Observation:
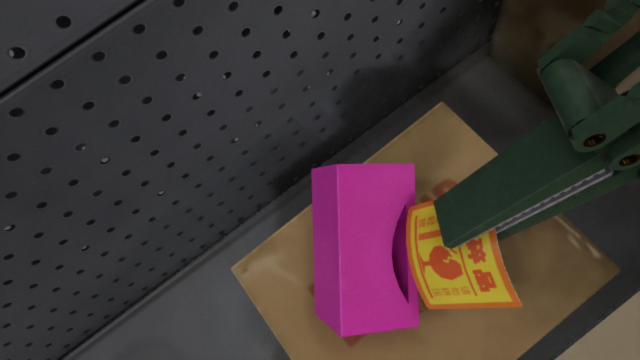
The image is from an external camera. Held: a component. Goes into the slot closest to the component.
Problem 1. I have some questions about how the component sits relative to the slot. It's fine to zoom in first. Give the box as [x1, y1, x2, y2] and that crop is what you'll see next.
[320, 150, 530, 360]
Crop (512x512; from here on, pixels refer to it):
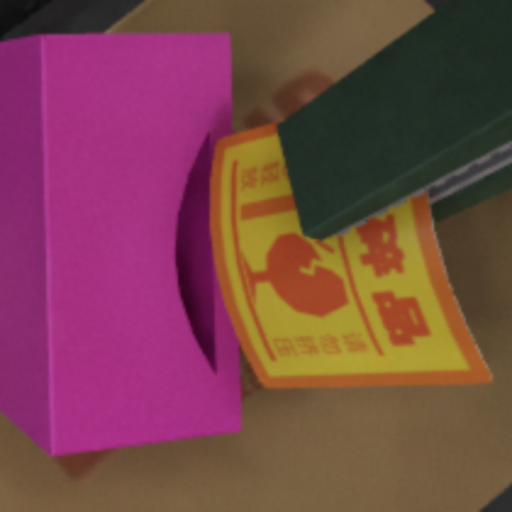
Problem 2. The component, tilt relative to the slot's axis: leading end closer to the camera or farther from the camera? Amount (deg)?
12° closer
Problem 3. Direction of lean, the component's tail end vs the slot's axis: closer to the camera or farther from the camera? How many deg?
12° farther
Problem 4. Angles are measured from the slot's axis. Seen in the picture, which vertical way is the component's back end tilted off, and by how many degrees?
Up, 17°
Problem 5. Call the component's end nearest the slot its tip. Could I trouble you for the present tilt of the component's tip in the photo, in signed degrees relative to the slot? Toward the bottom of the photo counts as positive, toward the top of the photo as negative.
+17°
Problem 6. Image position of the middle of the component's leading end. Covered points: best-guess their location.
x=227, y=262
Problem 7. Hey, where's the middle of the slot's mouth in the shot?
x=193, y=254
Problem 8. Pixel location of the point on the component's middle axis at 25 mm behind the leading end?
x=321, y=248
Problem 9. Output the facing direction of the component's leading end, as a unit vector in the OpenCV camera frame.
[-0.54, 0.25, 0.80]
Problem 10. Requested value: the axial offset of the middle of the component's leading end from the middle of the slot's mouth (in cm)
1.57
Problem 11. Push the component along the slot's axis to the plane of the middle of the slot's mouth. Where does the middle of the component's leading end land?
x=192, y=253
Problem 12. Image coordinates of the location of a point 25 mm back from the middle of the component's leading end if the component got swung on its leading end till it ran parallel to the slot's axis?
x=295, y=281
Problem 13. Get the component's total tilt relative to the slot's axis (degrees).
21
